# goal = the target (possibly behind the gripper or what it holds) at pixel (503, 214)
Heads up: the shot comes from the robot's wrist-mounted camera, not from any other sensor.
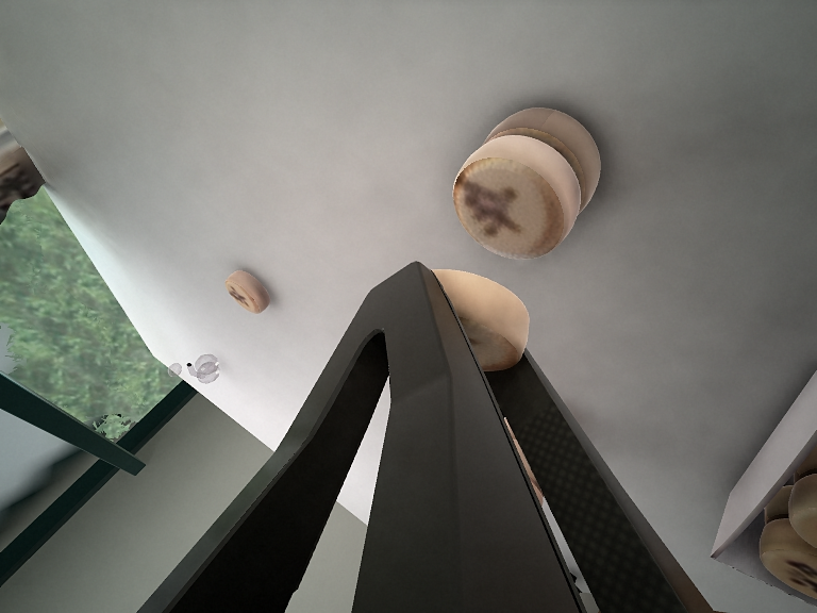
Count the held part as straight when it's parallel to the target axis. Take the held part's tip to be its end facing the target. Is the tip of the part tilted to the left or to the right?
The tip is tilted to the left.

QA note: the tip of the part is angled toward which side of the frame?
Left

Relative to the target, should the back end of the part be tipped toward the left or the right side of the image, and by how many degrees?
Toward the left side, 17 degrees

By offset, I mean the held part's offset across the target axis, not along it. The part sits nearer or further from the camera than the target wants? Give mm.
Further, 7 mm.

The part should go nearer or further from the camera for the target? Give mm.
Nearer, 7 mm.

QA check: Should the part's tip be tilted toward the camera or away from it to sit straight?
The tip should be tilted 6° away from the camera.

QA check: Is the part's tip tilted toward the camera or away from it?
The tip is tilted 6° toward the camera.

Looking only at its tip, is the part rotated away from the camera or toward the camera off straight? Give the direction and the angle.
Toward the camera, 6°

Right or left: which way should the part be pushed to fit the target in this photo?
It should be pushed to the left.
